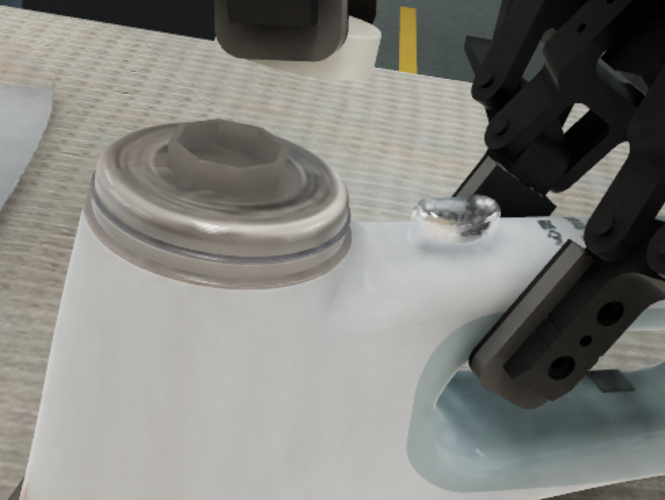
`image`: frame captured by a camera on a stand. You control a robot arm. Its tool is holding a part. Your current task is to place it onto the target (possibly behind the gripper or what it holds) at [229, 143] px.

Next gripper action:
Tilt the part's tail end 3 deg left and 9 deg toward the camera, pivoting on its lower end. Shift the part 9.8 mm left and 6.9 mm away from the camera. Then push it straight on.
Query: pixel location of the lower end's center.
[293, 57]
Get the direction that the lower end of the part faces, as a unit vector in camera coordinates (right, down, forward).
[-0.21, 0.90, 0.37]
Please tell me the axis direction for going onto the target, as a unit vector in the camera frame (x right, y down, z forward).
[-0.17, 0.84, 0.52]
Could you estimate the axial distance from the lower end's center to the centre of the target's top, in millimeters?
22.5 mm
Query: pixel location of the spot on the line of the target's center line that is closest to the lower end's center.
[244, 36]
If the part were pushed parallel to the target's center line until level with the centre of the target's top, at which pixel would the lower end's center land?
[276, 165]
